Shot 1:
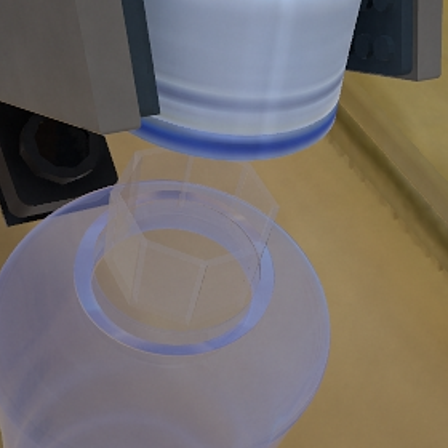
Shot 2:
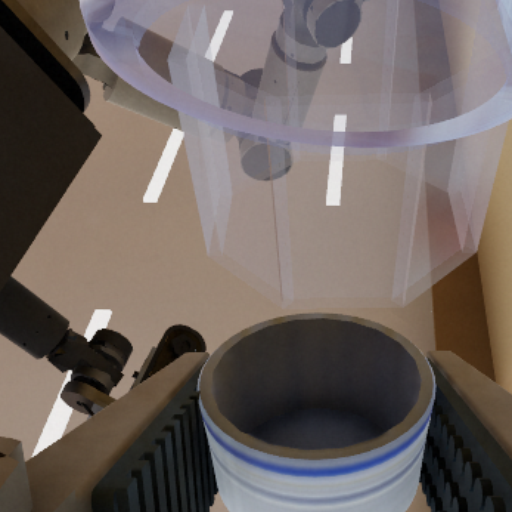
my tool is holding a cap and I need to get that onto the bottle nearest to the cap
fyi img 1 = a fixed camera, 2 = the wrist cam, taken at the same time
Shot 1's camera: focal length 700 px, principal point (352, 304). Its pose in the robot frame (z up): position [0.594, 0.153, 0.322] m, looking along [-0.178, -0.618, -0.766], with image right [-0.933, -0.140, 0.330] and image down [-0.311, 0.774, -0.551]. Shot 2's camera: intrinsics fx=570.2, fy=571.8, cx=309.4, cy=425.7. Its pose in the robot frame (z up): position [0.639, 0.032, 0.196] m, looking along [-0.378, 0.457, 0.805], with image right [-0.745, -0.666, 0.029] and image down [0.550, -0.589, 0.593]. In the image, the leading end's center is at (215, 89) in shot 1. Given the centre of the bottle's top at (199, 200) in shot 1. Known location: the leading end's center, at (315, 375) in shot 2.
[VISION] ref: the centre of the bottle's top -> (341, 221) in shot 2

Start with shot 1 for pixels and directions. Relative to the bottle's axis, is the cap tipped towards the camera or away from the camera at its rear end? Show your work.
Leading end at (215, 89)
10 mm back along its center line: (222, 19)
If it were straight, that would be at (229, 27)
The difference has a component of 6.6 px away from the camera
At about 4.57 px/mm, that's 6.6 / 4.57 = 1.4 mm
Its rear end leans asin(1.4 / 10) = 8° that way, so its leading end points towards the camera
Answer: away
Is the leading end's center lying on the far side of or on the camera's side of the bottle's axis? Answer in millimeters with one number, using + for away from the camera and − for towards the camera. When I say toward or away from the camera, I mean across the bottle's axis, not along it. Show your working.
Shot 1: leading end at (215, 89), bottle at (199, 200)
Shot 2: leading end at (315, 375), bottle at (341, 221)
Let g be the gap along the axis, d the offset away from shot 1's camera, and s the offset to the right in shot 1
s ≈ -1.5 mm
In shot 1 it looks 15.3 mm out along the axis: 0.68 g + 0.73 d + 0.01 s = 15.3
In shot 2 it looks -3.3 mm across the axis (right is positive): 0.62 d + 0.79 s = -3.3
Solving: g = 26.2 mm, d = -3.4 mm
Answer: -3.4
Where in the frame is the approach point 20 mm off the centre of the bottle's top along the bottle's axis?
(221, 110)
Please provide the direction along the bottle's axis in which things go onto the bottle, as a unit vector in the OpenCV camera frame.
[-0.33, 0.55, 0.77]
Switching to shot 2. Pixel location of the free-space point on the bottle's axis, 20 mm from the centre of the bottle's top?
(339, 355)
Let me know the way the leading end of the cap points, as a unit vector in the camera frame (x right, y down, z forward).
[-0.02, -0.73, -0.68]
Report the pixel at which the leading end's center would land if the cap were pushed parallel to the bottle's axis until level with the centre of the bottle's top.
(310, 211)
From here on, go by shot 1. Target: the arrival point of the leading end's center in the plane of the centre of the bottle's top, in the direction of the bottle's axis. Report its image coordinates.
(187, 212)
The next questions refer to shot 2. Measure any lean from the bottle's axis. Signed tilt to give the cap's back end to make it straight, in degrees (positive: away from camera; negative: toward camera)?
+11°
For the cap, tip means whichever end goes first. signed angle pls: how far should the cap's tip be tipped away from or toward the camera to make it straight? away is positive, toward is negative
-11°
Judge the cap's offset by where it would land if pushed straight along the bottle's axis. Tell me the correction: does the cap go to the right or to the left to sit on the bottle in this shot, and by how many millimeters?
To the right, 3.2 millimeters
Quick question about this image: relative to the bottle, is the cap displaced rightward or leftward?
It's displaced leftward.
